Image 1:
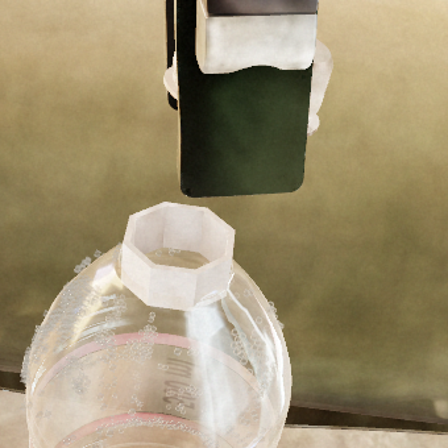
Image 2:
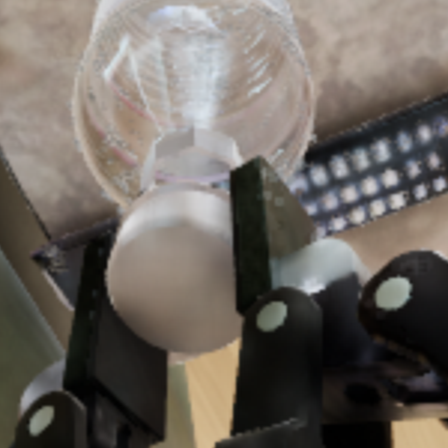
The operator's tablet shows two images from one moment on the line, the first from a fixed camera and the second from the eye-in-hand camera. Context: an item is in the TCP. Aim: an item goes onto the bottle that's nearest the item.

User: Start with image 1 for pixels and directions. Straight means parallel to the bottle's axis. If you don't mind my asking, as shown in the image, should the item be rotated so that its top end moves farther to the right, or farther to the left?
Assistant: Its top end should move 8.8° farther to the left.
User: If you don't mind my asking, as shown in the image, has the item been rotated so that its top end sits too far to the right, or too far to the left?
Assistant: Its top end sits 8.8° too far to the right.
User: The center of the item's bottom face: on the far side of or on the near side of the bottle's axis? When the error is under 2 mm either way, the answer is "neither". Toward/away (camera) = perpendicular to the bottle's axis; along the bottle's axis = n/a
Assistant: near side
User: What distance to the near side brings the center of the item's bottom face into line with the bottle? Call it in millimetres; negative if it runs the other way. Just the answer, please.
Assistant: -2.8
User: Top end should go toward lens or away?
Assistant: toward
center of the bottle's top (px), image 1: (180, 236)
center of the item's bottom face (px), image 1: (241, 102)
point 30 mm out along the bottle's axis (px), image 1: (193, 116)
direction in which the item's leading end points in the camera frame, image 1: [-0.31, 0.83, 0.47]
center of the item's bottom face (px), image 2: (193, 251)
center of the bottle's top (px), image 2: (195, 193)
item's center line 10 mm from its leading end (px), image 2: (182, 279)
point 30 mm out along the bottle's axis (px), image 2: (197, 271)
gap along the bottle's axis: 36.0 mm
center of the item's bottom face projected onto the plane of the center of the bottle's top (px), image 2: (191, 159)
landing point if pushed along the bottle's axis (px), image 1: (219, 250)
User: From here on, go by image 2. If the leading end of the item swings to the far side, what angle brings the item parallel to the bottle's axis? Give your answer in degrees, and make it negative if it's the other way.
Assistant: -4.5
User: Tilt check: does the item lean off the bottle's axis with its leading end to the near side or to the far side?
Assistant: far side
